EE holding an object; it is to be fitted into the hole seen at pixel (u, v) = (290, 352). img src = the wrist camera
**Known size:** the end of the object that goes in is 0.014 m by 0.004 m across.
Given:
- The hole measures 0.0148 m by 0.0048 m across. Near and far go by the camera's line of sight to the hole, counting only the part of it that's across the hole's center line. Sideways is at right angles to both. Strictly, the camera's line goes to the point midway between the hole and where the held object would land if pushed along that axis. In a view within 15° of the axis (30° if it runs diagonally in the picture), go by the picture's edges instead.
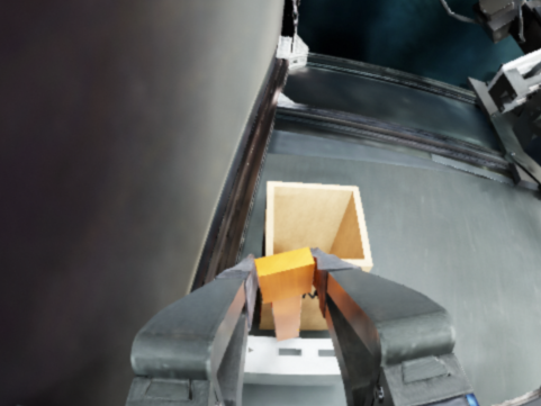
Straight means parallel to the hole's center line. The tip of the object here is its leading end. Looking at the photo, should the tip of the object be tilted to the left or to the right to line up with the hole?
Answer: To the left.
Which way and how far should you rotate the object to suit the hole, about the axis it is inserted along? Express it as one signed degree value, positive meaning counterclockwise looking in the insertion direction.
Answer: -16°
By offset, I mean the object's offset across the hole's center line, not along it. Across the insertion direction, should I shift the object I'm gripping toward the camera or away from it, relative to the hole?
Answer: I should shift it toward the camera.
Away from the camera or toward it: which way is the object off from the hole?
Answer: away
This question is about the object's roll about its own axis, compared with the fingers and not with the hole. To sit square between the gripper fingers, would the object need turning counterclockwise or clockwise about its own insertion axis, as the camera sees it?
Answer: Clockwise
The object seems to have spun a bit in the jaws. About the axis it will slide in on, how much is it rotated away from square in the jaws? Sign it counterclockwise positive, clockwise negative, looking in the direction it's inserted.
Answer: 12°
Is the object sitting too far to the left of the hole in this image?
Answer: Yes
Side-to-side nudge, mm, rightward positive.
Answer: 5.4 mm
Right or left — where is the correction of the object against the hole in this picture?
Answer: Right
